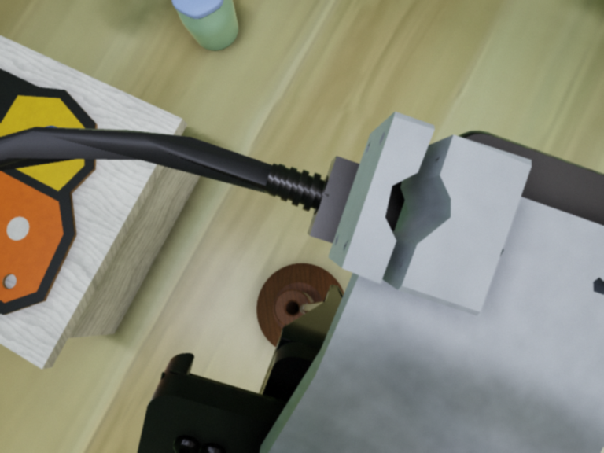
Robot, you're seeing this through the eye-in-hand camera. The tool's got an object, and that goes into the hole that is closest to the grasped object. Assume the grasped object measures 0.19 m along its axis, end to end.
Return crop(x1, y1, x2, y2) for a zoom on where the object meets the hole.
crop(250, 270, 350, 370)
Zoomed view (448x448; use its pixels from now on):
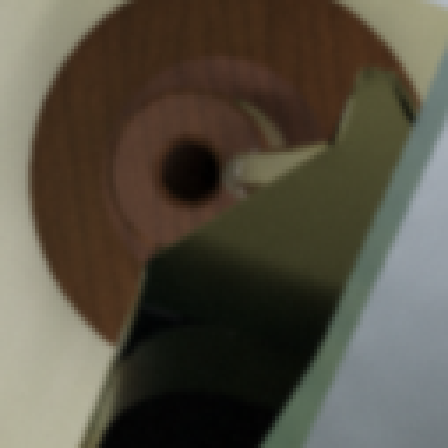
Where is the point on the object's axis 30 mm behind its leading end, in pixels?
[270, 175]
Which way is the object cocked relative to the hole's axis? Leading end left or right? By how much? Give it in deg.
left, 12.8°
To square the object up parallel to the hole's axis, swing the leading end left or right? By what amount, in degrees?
right, 12.8°
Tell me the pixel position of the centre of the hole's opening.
[189, 171]
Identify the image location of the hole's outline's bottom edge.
[188, 205]
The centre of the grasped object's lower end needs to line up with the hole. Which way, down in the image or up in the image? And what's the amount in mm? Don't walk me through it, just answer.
up, 0.7 mm
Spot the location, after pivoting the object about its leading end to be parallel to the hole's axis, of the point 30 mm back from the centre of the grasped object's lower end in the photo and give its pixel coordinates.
[222, 174]
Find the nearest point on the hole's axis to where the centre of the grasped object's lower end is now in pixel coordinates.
[187, 171]
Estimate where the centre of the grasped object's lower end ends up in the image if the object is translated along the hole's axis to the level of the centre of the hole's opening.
[245, 176]
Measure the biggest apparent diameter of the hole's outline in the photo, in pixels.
68 px
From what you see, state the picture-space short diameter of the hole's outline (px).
65 px
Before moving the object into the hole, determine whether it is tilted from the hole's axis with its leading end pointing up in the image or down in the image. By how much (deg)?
up, 0.3°
